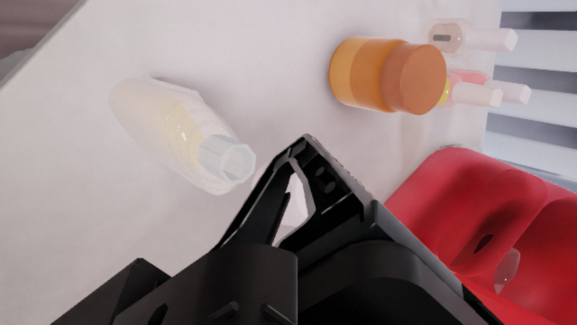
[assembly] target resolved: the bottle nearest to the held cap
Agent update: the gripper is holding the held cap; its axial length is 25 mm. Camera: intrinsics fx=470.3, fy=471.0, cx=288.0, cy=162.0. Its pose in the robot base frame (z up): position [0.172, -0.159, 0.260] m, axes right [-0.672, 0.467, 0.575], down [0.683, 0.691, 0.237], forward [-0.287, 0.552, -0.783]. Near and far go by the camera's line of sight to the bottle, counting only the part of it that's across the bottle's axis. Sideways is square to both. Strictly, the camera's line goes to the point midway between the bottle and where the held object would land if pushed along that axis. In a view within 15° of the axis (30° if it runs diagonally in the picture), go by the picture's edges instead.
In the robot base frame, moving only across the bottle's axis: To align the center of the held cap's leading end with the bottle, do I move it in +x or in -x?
-x

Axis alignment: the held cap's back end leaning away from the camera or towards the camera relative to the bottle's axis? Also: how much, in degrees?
Towards, 10°

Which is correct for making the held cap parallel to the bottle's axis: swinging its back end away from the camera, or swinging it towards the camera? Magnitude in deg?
Away, 10°

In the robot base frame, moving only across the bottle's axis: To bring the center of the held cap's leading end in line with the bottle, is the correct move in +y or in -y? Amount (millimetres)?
+y, 3.7 mm

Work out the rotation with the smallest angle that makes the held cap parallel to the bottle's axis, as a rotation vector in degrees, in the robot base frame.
[-14, 9, 0]

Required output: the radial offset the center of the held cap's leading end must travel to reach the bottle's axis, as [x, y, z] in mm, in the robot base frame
[-3.5, 3.7, 0.0]

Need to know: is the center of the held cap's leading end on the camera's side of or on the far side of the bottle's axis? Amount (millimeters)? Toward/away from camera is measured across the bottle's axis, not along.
Camera's side, 4.7 mm

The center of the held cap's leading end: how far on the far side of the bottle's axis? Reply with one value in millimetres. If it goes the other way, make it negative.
-4.7

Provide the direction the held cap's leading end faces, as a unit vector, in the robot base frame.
[0.16, 0.24, -0.96]
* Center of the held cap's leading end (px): (280,191)
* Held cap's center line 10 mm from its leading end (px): (297,191)
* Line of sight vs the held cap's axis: 32°
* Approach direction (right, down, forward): [-0.57, -0.24, 0.78]

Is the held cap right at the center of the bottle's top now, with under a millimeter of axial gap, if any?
No
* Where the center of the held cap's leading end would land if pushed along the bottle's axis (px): (226,163)
